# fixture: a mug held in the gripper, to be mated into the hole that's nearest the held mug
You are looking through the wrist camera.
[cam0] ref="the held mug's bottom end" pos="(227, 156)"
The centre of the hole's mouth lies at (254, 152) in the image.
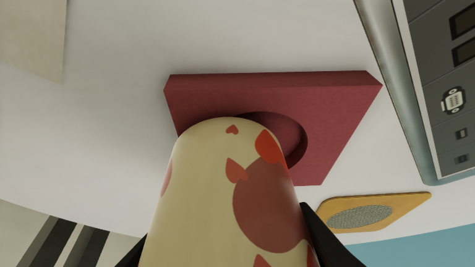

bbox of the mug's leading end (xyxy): [174, 115, 278, 185]
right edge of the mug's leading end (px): (278, 152)
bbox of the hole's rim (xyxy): [202, 111, 307, 180]
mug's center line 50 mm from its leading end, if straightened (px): (228, 226)

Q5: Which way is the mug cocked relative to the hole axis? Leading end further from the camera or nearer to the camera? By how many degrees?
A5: further, 3 deg

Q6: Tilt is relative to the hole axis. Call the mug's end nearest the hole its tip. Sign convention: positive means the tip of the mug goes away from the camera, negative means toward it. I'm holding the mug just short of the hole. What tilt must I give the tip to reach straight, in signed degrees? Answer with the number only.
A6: -3

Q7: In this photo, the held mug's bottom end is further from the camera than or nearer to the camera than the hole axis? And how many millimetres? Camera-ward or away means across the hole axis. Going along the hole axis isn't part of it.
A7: nearer, 1.6 mm

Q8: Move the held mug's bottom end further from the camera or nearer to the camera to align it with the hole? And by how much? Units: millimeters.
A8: further, 1.6 mm
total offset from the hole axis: 21.2 mm
